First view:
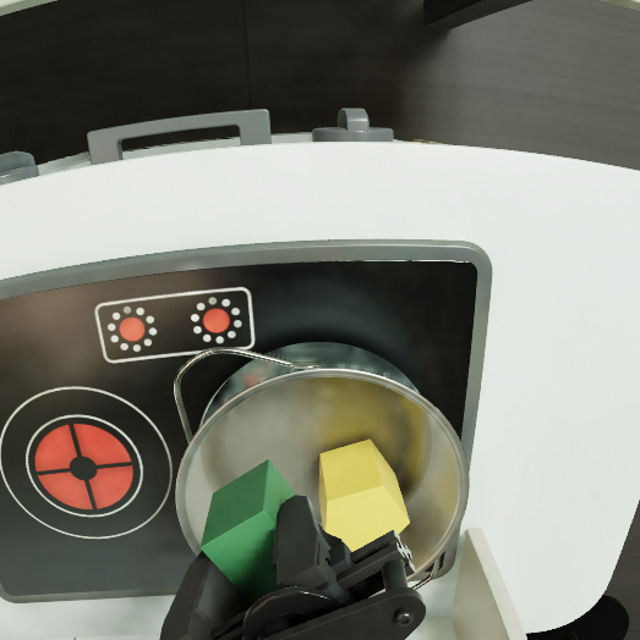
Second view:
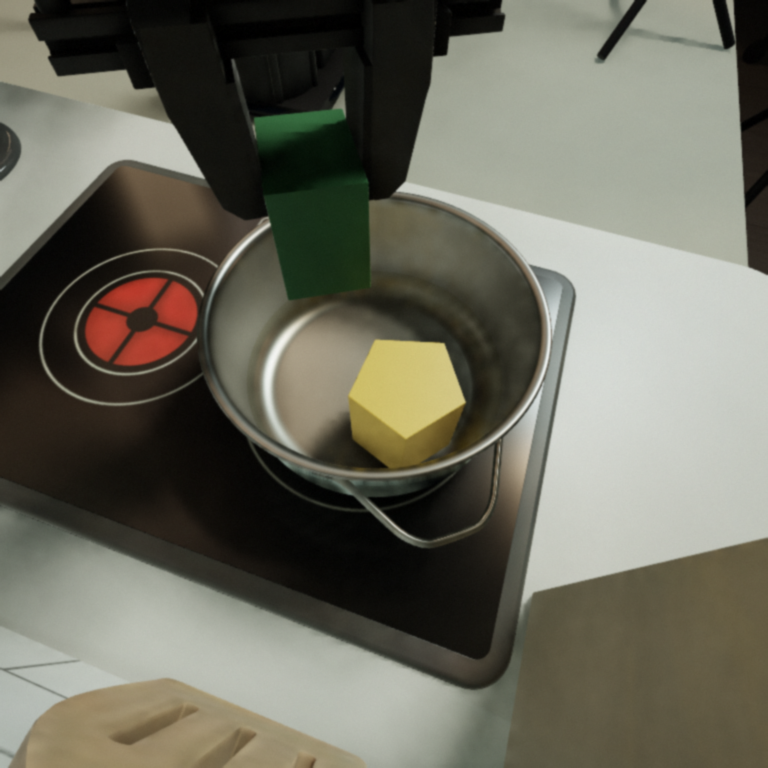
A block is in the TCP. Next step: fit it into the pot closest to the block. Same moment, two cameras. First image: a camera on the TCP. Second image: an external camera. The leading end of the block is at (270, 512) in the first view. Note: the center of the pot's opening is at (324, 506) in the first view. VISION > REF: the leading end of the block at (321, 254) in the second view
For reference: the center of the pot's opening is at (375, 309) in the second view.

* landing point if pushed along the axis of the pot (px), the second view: (324, 277)
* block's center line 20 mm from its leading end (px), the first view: (267, 542)
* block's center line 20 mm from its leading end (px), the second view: (314, 200)

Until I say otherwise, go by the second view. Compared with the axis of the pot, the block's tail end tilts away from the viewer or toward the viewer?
away

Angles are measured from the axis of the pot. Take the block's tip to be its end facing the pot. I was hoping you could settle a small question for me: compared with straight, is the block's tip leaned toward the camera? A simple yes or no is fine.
Yes
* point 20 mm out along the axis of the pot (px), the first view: (329, 537)

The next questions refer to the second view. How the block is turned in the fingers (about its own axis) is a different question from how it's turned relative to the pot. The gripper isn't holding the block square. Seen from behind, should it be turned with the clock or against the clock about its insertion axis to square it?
It should be turned against the clock.

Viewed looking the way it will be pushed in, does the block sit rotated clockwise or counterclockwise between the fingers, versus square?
clockwise

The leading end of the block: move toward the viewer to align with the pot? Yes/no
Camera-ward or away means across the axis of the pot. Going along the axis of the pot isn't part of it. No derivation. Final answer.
yes

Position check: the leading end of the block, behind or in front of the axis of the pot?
behind
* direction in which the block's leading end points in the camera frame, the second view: [-0.01, 0.56, 0.83]

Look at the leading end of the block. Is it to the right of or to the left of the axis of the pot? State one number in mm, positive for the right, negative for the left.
-17.1

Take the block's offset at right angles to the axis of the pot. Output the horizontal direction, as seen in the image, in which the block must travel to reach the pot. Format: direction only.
right
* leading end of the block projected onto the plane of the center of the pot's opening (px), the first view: (269, 495)
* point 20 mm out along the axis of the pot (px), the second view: (376, 269)
